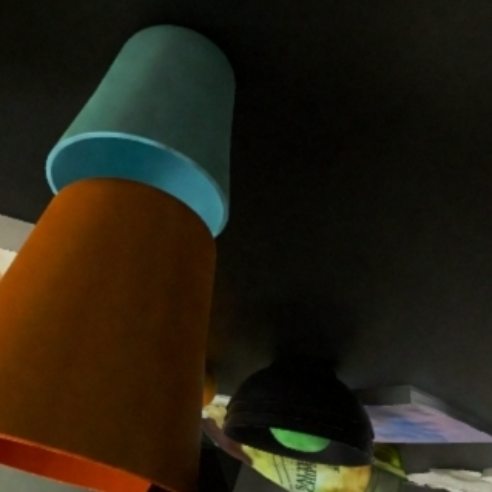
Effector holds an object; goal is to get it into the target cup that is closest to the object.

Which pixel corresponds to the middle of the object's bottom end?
(136, 228)
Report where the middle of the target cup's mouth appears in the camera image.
(136, 199)
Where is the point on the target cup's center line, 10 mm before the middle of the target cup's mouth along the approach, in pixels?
(130, 219)
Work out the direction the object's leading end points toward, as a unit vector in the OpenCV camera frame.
[0.22, -0.81, 0.54]
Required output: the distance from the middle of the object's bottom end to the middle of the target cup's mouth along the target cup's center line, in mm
25.8
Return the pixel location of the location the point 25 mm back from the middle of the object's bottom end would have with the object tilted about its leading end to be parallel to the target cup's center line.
(116, 290)
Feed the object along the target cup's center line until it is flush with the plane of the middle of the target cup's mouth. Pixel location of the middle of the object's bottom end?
(154, 172)
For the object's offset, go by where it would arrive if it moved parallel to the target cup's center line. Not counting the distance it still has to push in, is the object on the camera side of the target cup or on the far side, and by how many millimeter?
On the camera side, 22.2 mm.
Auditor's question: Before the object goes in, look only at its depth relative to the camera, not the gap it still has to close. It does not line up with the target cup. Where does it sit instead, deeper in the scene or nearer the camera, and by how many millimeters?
Nearer the camera, 22.2 mm
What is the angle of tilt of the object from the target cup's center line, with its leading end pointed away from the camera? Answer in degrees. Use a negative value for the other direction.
3.2
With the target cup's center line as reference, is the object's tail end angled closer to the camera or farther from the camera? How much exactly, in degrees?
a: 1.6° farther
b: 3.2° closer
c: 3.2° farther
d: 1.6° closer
b
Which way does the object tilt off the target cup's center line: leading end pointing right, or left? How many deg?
1.5° right
